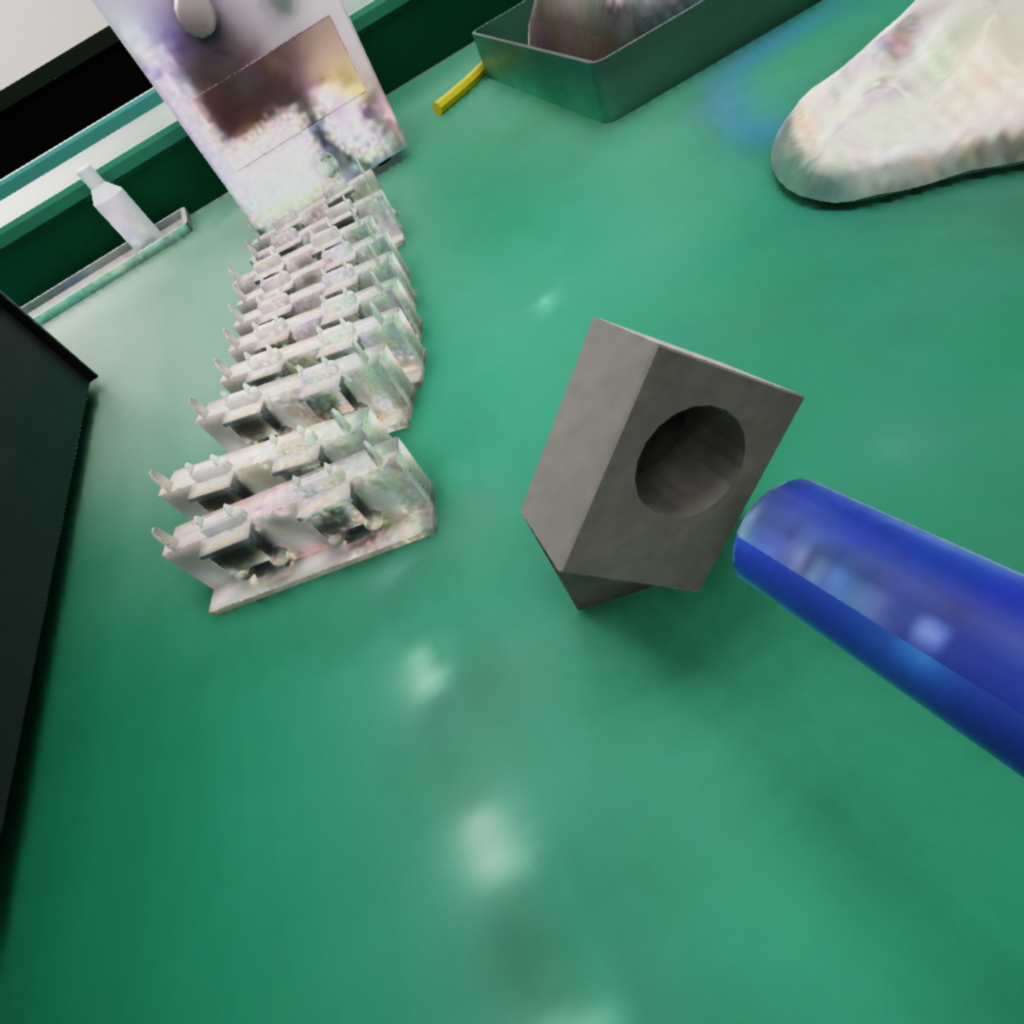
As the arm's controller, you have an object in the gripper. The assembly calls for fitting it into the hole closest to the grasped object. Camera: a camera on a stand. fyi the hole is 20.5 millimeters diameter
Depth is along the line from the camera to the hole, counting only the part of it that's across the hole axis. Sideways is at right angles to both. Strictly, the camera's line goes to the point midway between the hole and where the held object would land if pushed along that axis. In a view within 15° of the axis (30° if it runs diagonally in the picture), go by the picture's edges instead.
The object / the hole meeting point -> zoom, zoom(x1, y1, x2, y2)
zoom(424, 240, 1024, 840)
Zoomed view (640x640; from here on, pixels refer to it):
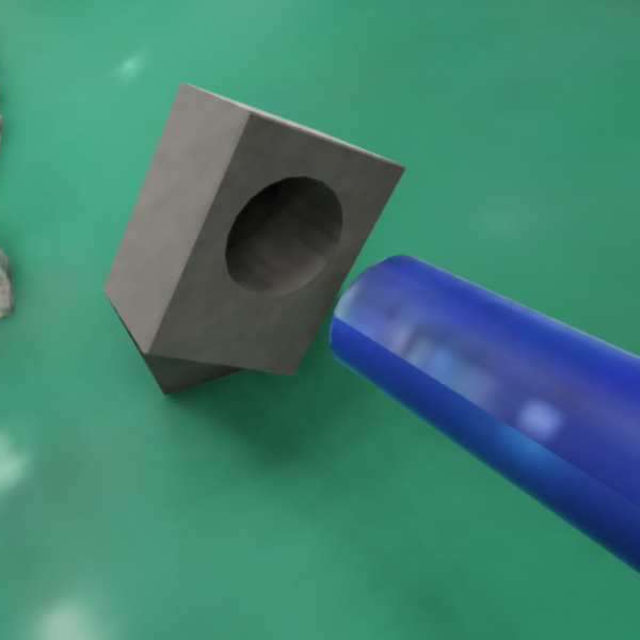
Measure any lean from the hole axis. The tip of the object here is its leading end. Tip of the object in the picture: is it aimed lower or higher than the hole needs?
lower
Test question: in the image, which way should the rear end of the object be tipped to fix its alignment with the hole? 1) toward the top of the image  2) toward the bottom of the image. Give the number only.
2
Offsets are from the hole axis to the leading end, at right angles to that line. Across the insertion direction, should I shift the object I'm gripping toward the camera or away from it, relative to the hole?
I should shift it toward the camera.
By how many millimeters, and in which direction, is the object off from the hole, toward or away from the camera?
2 mm away from the camera
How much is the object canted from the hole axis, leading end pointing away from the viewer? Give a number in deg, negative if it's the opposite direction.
-10.4
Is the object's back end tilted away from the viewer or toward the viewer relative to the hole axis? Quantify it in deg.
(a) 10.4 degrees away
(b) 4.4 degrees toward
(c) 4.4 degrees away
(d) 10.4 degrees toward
a
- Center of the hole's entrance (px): [285, 239]
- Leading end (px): [370, 307]
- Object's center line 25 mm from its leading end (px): [572, 422]
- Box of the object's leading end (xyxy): [323, 251, 415, 360]
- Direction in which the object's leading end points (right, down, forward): [-0.47, -0.44, 0.76]
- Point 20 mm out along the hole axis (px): [368, 300]
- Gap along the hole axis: 19 mm
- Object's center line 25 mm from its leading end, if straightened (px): [539, 431]
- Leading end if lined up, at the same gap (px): [365, 297]
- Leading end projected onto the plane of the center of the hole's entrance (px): [289, 248]
